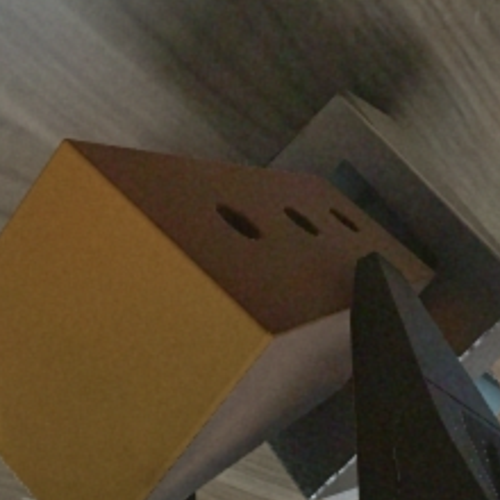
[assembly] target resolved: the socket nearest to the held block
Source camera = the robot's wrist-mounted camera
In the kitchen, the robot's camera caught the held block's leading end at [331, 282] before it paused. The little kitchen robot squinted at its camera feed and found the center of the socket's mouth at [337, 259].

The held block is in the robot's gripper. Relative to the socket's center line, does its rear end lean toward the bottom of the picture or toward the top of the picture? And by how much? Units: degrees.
10° down
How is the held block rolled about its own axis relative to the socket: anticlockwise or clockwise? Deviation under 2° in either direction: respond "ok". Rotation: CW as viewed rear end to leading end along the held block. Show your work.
Across its leading end, its midline runs from [278, 234] to [387, 332]
Matched to the socket, that would run from [282, 229] to [383, 337]
So it's rolled about 5° anticlockwise
Answer: anticlockwise
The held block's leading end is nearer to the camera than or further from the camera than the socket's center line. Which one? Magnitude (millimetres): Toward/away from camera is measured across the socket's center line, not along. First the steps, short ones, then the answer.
Leading end at [331, 282], socket at [337, 259]
Gap along the axis ≈ 6.6 mm
Pushed straight in, it lands at [341, 285]
Its miss has a component of 12.4 px nearer to the camera
Scale that way ≈ 3.36 px/mm
Offset = 12.4 / 3.36 = 3.7 mm
Answer: 3.7 mm nearer
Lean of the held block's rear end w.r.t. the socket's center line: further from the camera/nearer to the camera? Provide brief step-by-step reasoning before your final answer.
Leading end at [331, 282]
50 mm back along its center line: [251, 303]
If it were straight, that would be at [235, 250]
The difference has a component of 30.0 px nearer to the camera
At about 4.29 px/mm, that's 30.0 / 4.29 = 7.0 mm
Its rear end leans asin(7.0 / 50) = 8° that way, so its leading end points further from the camera
Answer: nearer
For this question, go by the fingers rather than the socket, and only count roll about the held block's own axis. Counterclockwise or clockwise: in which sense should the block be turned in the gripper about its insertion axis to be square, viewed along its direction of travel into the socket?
Clockwise
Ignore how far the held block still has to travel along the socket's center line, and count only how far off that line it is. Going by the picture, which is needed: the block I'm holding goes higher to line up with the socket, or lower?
higher
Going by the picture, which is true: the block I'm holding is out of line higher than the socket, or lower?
lower
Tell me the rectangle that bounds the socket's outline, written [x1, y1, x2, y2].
[245, 157, 440, 367]
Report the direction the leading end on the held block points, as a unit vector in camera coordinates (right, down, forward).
[0.32, 0.01, 0.95]
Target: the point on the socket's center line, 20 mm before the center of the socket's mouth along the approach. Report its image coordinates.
[306, 246]
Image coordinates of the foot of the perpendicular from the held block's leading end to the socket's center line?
[327, 255]
